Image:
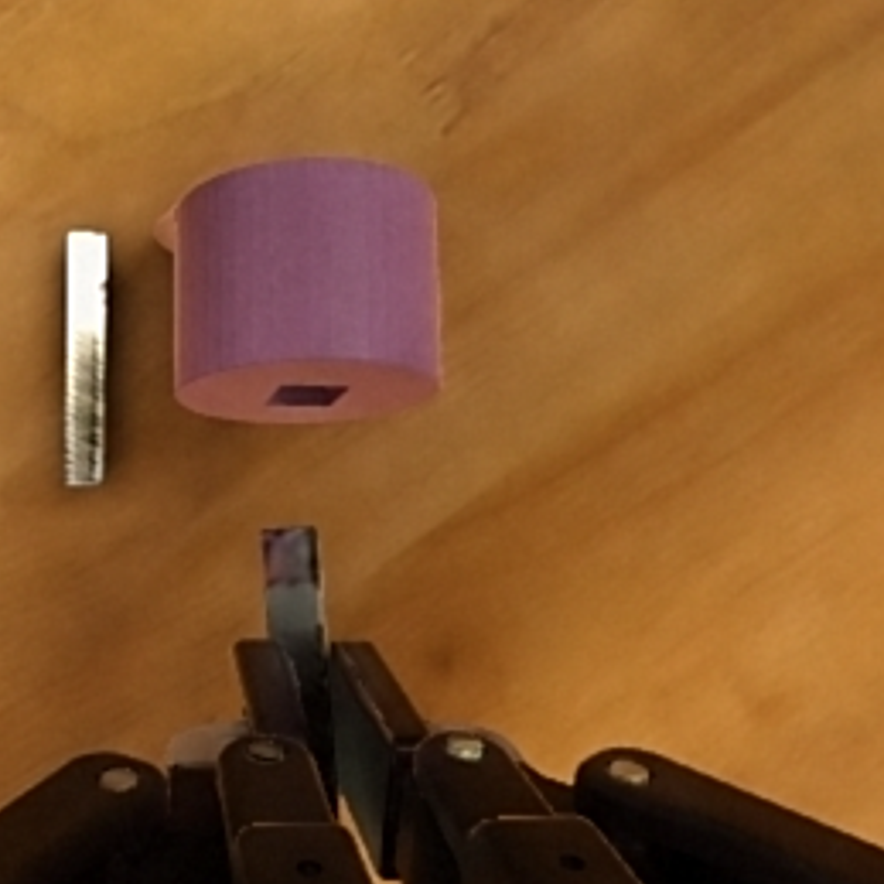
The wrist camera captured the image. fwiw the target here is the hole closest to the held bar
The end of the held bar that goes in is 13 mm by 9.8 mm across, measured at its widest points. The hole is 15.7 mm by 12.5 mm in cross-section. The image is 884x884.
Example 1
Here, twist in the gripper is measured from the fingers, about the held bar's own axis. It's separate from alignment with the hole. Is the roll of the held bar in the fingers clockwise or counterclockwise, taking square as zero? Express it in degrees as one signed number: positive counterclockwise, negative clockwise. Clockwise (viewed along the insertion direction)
14
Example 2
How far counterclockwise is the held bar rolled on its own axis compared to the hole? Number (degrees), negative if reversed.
17
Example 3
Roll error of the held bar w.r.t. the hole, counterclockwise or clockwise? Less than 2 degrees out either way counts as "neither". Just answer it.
Counterclockwise
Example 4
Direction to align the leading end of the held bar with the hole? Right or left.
Right
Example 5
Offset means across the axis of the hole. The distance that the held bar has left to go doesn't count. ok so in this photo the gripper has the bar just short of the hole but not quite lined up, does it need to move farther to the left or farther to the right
farther to the right
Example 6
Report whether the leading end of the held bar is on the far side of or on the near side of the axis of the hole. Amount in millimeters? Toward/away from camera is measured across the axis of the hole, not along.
Can't tell exactly from this view: somewhere between 1 mm to the far side and 12 mm to the far side. A closer look or another angle would help.
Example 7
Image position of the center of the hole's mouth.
(306, 396)
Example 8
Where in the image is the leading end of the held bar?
(291, 536)
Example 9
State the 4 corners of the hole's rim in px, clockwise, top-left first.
(280, 384), (353, 386), (329, 406), (263, 405)
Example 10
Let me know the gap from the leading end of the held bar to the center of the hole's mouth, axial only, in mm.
25 mm
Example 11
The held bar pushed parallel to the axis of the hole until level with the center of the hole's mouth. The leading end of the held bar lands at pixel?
(289, 400)
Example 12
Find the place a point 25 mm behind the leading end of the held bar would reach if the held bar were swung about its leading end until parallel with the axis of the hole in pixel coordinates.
(293, 678)
